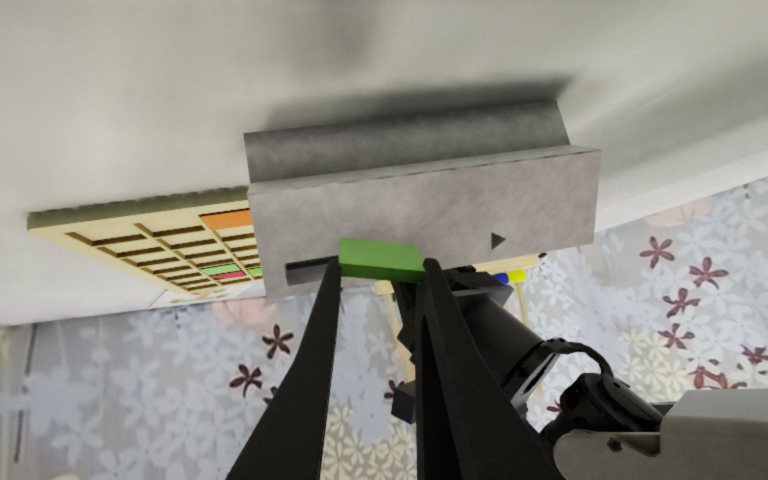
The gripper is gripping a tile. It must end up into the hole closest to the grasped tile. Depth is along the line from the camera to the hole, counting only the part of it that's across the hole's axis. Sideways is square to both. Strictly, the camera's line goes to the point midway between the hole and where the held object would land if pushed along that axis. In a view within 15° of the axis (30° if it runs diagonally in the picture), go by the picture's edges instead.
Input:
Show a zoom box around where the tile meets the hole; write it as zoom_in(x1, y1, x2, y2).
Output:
zoom_in(160, 60, 490, 390)
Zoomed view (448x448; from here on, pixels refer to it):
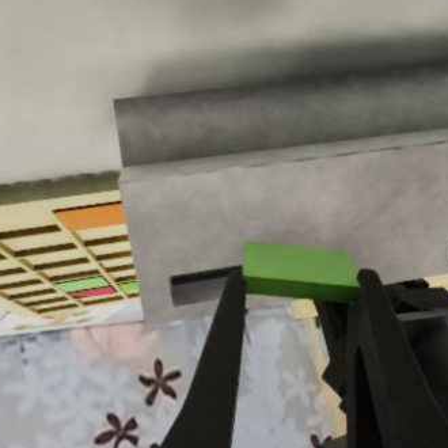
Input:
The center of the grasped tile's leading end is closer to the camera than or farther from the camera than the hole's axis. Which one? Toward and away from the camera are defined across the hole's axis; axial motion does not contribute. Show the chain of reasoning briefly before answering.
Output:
Leading end at (295, 252), hole at (228, 282)
Gap along the axis ≈ 11.2 mm
Pushed straight in, it lands at (286, 239)
Its miss has a component of 14.8 px closer to the camera
Scale that way ≈ 3.58 px/mm
Offset = 14.8 / 3.58 = 4.1 mm
Answer: closer
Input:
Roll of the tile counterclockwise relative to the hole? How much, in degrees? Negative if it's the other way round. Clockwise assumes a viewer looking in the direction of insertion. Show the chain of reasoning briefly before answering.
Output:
Across its leading end, its midline runs from (243, 247) to (345, 257)
Matched to the hole, that would run from (243, 258) to (346, 247)
So it's rolled about 12° clockwise
Answer: -12
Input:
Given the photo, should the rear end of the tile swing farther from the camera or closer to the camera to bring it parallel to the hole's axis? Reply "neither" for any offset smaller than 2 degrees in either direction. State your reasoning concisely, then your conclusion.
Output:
If it were straight, the tile would be seen about 23° from end-on
It's seen about 18° from end-on
Its rear end leans 23 - 18 = 5° closer to the camera, so its leading end points farther from the camera
Answer: farther
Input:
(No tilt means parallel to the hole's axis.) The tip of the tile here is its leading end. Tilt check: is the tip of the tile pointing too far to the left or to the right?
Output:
right
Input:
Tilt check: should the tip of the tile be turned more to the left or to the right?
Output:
left
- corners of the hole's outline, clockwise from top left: (167, 276), (282, 258), (285, 288), (173, 307)
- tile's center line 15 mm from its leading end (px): (299, 273)
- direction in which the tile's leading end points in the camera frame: [-0.08, -0.29, 0.95]
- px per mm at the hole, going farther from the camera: 3.6
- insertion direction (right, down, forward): [-0.23, -0.30, 0.92]
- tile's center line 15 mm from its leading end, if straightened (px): (310, 274)
